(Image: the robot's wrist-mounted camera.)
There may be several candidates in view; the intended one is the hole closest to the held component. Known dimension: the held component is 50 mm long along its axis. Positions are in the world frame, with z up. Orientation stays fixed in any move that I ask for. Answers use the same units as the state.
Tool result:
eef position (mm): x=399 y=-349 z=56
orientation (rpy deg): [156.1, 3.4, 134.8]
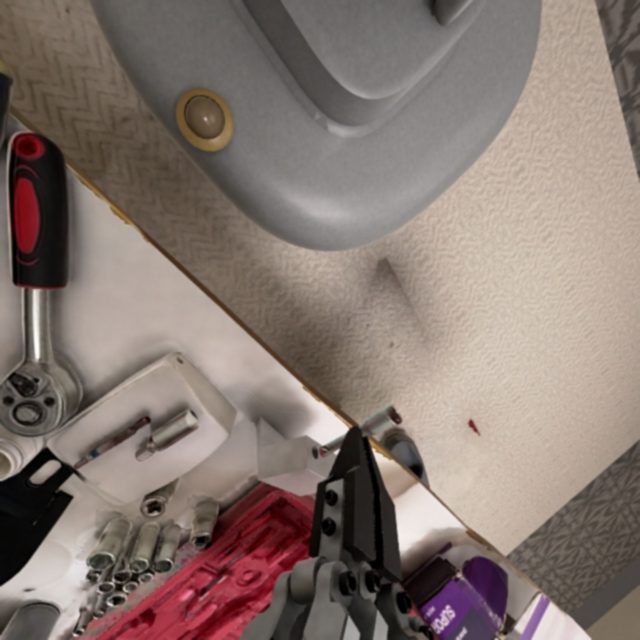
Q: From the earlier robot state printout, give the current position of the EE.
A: x=399 y=-349 z=56
